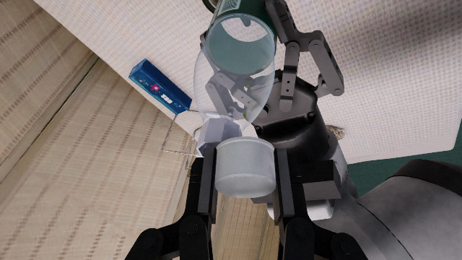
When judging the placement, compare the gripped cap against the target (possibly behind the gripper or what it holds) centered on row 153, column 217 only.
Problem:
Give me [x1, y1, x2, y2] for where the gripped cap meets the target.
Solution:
[150, 60, 330, 240]
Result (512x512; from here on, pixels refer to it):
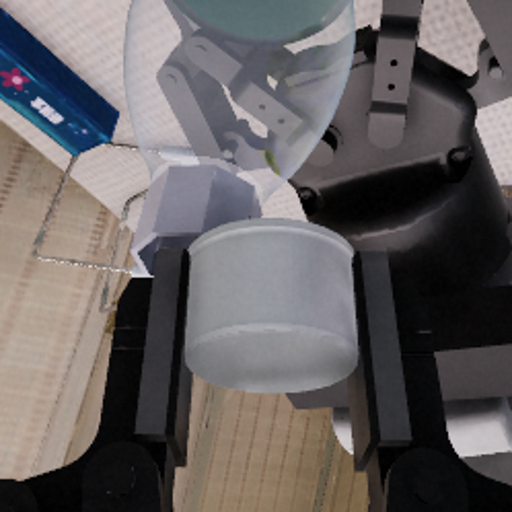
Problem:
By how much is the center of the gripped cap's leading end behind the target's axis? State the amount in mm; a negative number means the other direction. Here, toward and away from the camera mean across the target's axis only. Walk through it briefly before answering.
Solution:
Leading end at (270, 262), target at (191, 265)
Gap along the axis ≈ 2.6 mm
Pushed straight on, it lands at (271, 251)
Its miss has a component of 28.1 px toward the viewer
Scale that way ≈ 2.4 px/mm
Offset = 28.1 / 2.4 = 11.7 mm
Answer: -11.7
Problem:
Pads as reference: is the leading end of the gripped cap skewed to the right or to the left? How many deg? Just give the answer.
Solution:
0°
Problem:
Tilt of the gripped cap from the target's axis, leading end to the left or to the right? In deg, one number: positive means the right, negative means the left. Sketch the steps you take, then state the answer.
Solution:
Leading end at (270, 262)
20 mm back along its center line: (270, 358)
If it were straight, that would be at (257, 355)
The difference has a component of 13.9 px to the right
At about 5.44 px/mm, that's 13.9 / 5.44 = 2.6 mm
Its rear end leans asin(2.6 / 20) = 7° that way, so its leading end points to the left
Answer: -7
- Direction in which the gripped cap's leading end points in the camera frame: [0.03, -0.82, 0.56]
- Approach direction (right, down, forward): [0.15, -0.80, 0.58]
